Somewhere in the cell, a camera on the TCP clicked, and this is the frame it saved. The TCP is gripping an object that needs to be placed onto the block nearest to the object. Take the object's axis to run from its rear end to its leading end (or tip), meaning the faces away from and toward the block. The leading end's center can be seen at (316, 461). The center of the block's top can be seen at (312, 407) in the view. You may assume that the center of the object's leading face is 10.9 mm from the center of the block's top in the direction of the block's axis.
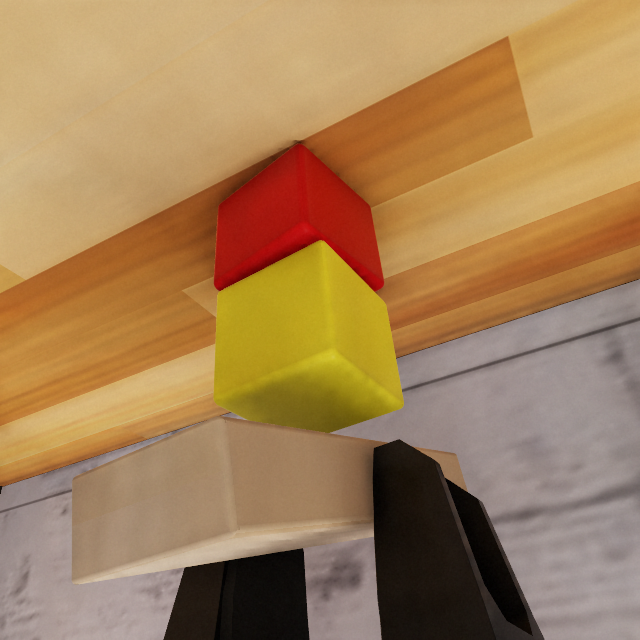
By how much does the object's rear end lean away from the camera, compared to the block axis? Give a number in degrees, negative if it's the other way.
10
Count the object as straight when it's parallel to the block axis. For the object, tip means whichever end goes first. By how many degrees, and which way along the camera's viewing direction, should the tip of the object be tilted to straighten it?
10° away from the camera
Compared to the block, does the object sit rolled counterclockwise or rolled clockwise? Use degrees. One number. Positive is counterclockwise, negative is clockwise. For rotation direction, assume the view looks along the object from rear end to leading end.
0
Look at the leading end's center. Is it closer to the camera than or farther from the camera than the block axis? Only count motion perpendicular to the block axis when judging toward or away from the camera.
Farther
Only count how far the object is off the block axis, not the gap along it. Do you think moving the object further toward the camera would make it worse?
No
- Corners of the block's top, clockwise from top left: (208, 405), (334, 353), (408, 409), (296, 447)
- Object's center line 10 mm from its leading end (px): (327, 512)
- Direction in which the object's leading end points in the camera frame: [-0.21, -0.89, 0.41]
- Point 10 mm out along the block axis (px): (316, 453)
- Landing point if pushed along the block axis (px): (312, 411)
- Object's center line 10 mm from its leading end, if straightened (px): (320, 511)
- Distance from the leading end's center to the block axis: 2.1 mm
